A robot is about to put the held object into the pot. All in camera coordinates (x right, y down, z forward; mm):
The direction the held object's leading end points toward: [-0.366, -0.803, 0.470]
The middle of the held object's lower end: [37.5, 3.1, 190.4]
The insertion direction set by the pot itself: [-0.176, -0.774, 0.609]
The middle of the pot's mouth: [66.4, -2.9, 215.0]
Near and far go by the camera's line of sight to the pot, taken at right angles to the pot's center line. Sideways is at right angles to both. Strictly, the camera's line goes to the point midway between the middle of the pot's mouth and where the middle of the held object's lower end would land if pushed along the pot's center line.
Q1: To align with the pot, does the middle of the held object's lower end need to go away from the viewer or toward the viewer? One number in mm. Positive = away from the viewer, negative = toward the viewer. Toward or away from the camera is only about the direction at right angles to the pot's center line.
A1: 27.5

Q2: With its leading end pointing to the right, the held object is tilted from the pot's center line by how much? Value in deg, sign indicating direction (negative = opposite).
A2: -7

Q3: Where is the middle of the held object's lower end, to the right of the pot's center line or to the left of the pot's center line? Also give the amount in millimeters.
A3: left, 22.5 mm

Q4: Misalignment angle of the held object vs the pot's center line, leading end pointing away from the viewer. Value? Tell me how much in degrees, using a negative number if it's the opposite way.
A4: -12
